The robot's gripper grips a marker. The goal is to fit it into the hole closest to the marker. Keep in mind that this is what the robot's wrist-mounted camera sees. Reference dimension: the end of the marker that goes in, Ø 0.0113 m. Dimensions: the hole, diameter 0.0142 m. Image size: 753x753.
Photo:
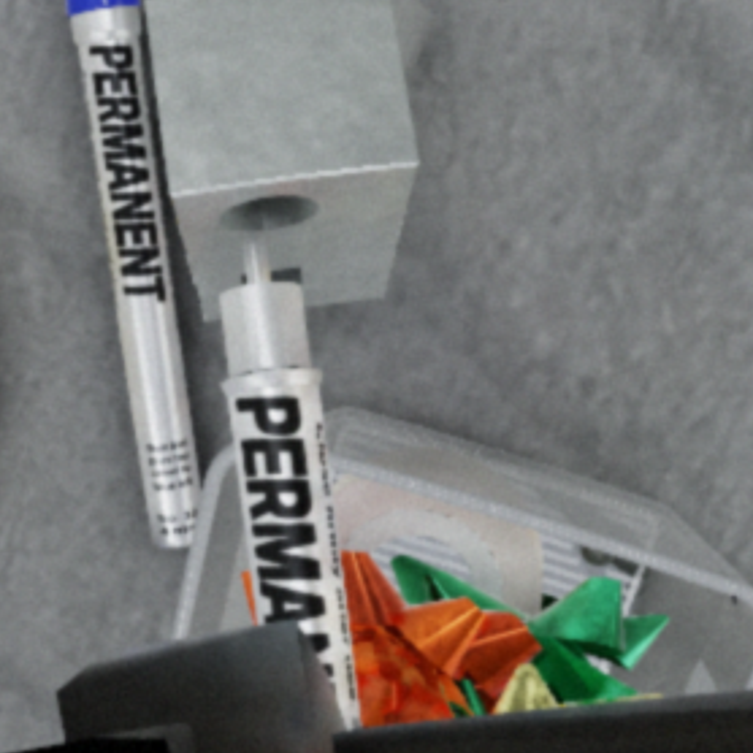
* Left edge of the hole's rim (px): (218, 221)
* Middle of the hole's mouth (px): (268, 214)
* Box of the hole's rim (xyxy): [218, 195, 319, 231]
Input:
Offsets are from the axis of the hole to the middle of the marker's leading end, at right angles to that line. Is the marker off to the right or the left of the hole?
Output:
It's off to the left.
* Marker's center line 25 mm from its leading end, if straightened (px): (277, 404)
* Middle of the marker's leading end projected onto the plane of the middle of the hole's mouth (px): (250, 216)
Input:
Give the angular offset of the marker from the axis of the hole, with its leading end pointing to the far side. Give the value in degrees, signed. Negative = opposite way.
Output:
-3.7
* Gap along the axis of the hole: 2.9 mm
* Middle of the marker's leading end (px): (253, 235)
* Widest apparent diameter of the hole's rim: 102 px
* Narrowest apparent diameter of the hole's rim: 33 px
